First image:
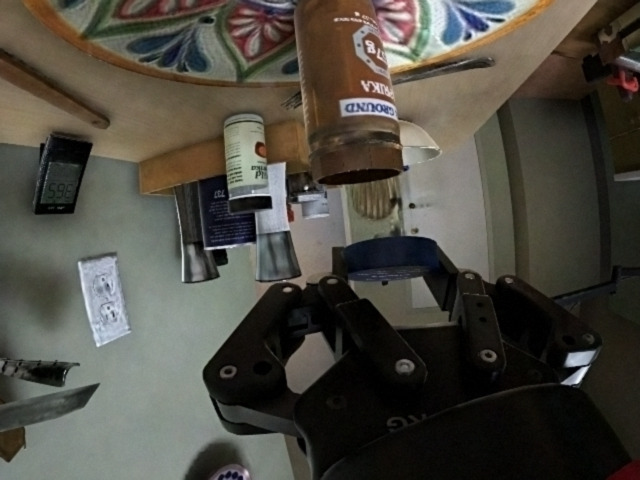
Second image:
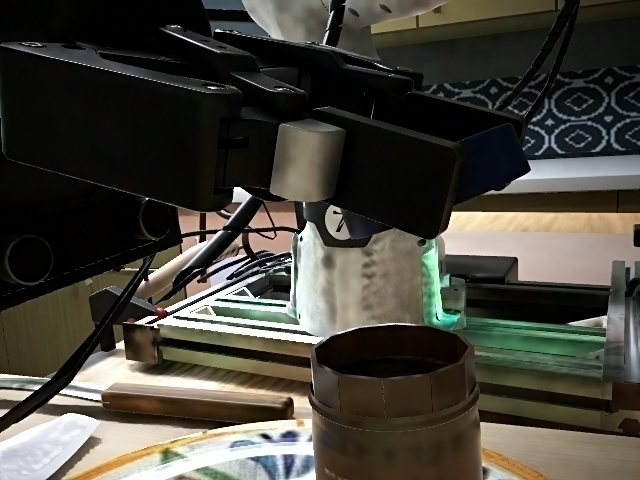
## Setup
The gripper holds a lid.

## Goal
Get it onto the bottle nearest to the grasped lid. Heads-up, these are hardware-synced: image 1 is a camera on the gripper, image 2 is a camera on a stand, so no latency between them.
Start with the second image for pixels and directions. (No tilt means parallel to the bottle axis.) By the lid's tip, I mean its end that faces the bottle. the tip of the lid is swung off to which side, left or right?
right
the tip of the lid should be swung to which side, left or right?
left
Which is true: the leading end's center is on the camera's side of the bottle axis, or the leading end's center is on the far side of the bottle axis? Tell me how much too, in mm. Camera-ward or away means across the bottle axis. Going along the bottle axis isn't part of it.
far side, 7.8 mm
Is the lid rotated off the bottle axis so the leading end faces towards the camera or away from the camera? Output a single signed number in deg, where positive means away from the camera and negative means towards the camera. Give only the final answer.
-4
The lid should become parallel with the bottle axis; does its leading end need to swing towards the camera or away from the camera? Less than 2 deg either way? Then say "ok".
away
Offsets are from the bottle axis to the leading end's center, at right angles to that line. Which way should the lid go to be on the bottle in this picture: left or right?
left
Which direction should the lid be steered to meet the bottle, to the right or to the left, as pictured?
It should be steered to the left.
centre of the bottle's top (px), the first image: (358, 178)
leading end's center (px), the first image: (389, 249)
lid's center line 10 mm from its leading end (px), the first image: (390, 268)
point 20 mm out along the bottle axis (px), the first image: (363, 218)
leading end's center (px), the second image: (438, 205)
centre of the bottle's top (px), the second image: (389, 346)
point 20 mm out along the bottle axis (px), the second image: (386, 275)
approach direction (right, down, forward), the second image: [0.07, 0.98, 0.16]
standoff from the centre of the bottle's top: 37.3 mm
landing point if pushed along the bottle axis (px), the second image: (442, 336)
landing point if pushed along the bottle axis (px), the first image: (381, 178)
